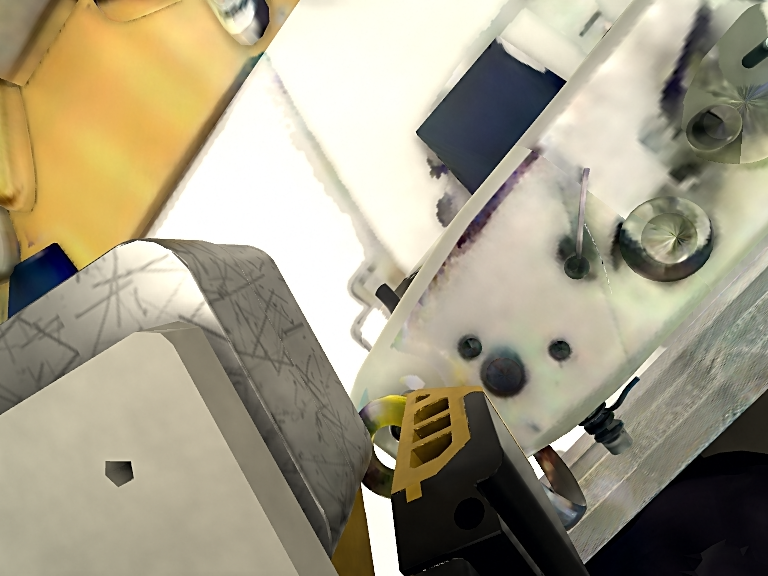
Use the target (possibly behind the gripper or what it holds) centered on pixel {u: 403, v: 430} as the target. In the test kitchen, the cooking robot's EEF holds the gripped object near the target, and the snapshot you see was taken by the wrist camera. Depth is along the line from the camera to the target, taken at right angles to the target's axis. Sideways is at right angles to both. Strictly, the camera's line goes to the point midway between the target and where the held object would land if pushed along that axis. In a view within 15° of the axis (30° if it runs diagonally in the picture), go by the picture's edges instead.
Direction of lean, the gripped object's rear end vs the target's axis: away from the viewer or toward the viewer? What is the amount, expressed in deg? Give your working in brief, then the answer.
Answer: If it were straight, the gripped object would be seen about 24° from end-on
It's seen about 24° from end-on
Its rear end leans 24 - 24 = 0°
Final answer: 0°

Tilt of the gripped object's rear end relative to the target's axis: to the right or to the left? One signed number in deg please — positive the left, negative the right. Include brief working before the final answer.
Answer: Leading end at (395, 444)
10 mm back along its center line: (390, 455)
If it were straight, that would be at (390, 455)
The difference has a component of 0.1 px to the left
At about 2.94 px/mm, that's 0.1 / 2.94 = 0.0 mm
Its rear end leans asin(0.0 / 10) = 0° that way
Final answer: 0

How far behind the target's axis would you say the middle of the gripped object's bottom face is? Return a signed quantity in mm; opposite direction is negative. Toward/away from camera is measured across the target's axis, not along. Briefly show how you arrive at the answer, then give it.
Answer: Leading end at (395, 444), target at (403, 430)
Gap along the axis ≈ 9.0 mm
Pushed straight on, it lands at (399, 436)
Its miss has a component of 6.3 px away from the viewer
Scale that way ≈ 2.47 px/mm
Offset = 6.3 / 2.47 = 2.6 mm
Final answer: 2.6
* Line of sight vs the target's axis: 22°
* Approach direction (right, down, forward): [0.21, -0.03, 0.98]
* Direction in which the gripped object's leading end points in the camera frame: [0.21, -0.03, 0.98]
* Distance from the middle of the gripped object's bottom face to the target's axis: 2.6 mm
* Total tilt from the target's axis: 0°
